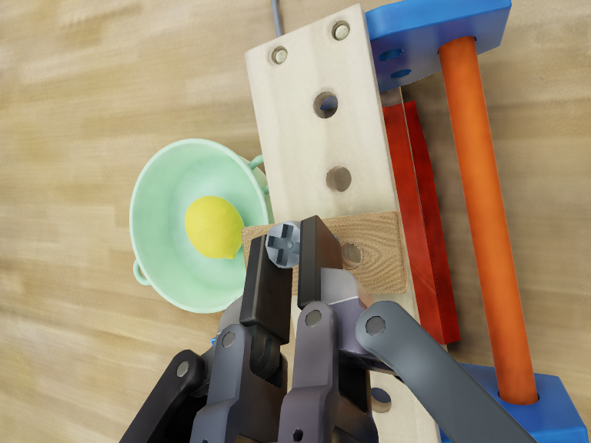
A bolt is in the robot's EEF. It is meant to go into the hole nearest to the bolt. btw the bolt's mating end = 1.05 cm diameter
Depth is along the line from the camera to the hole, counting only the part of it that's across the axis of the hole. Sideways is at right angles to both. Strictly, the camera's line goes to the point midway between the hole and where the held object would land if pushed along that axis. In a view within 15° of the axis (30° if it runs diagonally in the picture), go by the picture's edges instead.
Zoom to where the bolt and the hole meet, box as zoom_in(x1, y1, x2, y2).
zoom_in(260, 190, 370, 300)
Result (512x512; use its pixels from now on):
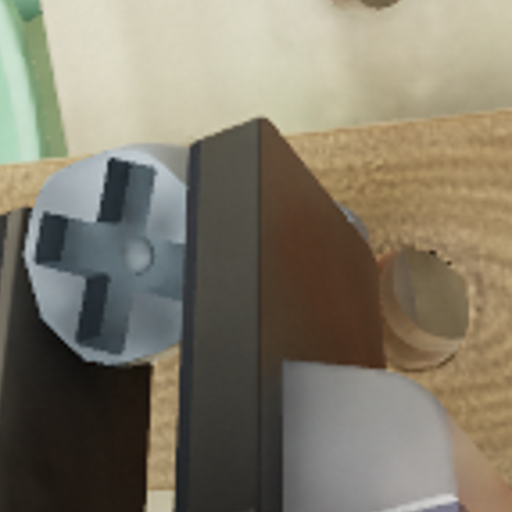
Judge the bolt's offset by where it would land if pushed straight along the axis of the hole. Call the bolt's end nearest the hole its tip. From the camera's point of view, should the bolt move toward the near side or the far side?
Toward the near side.
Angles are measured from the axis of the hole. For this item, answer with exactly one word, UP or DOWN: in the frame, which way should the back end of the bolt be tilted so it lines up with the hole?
DOWN
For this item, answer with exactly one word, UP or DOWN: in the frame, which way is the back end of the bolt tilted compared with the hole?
UP
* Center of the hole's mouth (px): (409, 309)
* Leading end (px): (334, 243)
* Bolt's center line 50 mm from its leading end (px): (127, 255)
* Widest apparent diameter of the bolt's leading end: 77 px
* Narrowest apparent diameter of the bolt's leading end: 73 px
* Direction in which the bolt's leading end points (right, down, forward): [0.43, 0.03, 0.90]
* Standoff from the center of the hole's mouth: 3.5 mm
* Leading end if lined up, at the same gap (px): (399, 314)
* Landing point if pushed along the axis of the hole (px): (345, 239)
